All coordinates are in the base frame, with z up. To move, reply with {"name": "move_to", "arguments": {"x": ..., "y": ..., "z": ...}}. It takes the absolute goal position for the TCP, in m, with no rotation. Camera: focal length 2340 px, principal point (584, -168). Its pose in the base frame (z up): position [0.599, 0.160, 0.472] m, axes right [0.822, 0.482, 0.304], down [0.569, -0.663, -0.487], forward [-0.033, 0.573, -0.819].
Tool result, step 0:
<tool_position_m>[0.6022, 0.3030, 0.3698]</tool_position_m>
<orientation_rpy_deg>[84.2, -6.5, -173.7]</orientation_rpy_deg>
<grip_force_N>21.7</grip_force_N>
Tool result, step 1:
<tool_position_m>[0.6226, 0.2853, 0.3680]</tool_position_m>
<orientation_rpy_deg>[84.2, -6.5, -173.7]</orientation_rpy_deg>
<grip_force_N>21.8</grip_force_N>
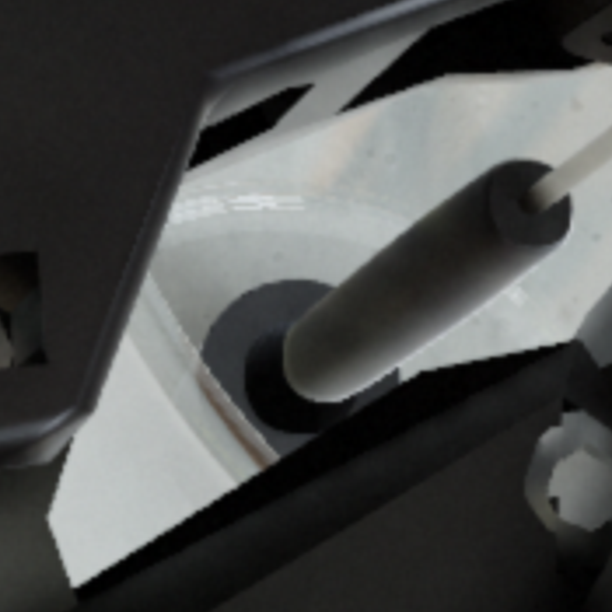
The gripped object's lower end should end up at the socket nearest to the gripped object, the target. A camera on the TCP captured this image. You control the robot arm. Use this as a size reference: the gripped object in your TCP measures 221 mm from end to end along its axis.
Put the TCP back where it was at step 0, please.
{"name": "move_to", "arguments": {"x": 0.6022, "y": 0.3030, "z": 0.3698}}
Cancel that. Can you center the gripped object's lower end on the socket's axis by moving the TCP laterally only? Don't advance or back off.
{"name": "move_to", "arguments": {"x": 0.6216, "y": 0.2882, "z": 0.3680}}
